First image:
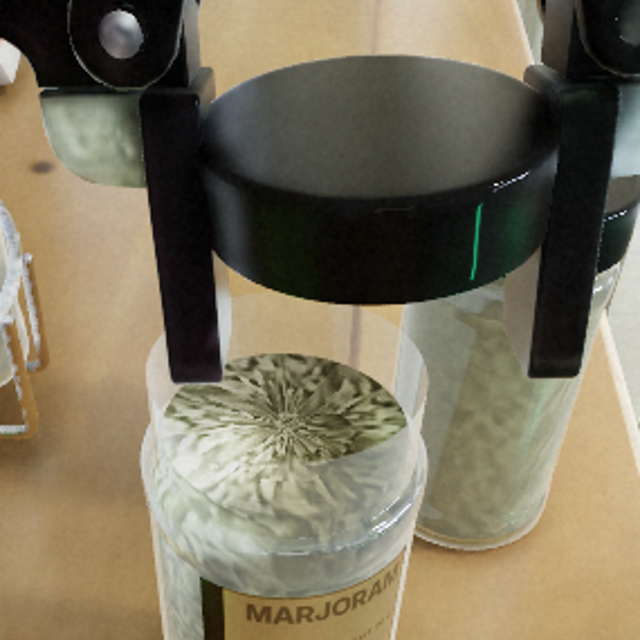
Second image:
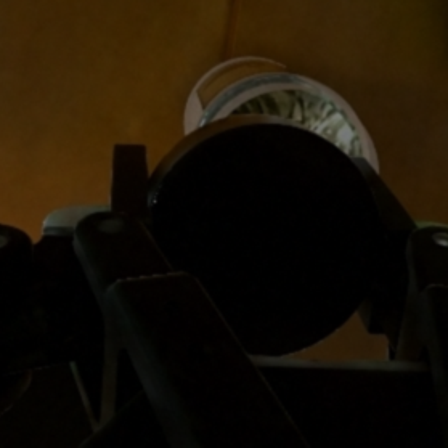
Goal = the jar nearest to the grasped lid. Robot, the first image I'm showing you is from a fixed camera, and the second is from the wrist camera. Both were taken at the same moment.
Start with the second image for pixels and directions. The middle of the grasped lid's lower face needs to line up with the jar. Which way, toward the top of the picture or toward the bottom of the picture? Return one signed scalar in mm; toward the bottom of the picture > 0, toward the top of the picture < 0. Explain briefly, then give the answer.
Leading end at (250, 225), jar at (282, 167)
Gap along the axis ≈ 32.2 mm
Pushed straight on, it lands at (235, 187)
Its miss has a component of 20.5 px toward the bottom of the picture
Scale that way ≈ 4.11 px/mm
Offset = 20.5 / 4.11 = 5.0 mm
So: -5.0
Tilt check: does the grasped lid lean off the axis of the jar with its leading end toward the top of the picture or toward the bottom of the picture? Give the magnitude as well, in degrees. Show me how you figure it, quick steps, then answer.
Leading end at (250, 225)
10 mm back along its center line: (261, 240)
If it were straight, that would be at (255, 240)
The difference has a component of 0.5 px toward the bottom of the picture
At about 5.27 px/mm, that's 0.5 / 5.27 = 0.1 mm
Its rear end leans asin(0.1 / 10) = 1° that way, so its leading end points toward the top of the picture
So: 1 degree up
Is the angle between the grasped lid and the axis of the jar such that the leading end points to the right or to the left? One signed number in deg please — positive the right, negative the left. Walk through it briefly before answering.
Leading end at (250, 225)
10 mm back along its center line: (261, 240)
If it were straight, that would be at (255, 240)
The difference has a component of 5.3 px to the right
At about 5.44 px/mm, that's 5.3 / 5.44 = 1.0 mm
Its rear end leans asin(1.0 / 10) = 6° that way, so its leading end points to the left
So: -6
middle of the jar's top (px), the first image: (286, 426)
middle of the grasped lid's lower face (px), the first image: (375, 213)
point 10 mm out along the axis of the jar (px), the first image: (288, 372)
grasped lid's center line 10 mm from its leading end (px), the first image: (375, 138)
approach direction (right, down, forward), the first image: [-0.06, 0.71, 0.70]
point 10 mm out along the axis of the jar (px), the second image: (289, 176)
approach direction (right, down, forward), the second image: [0.02, -0.12, 0.99]
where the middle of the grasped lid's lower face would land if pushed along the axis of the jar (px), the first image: (356, 405)
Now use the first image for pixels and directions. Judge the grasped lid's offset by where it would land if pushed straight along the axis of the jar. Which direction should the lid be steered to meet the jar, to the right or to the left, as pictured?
It should be steered to the left.
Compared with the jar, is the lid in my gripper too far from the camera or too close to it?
It's too far from the camera.
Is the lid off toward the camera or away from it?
away
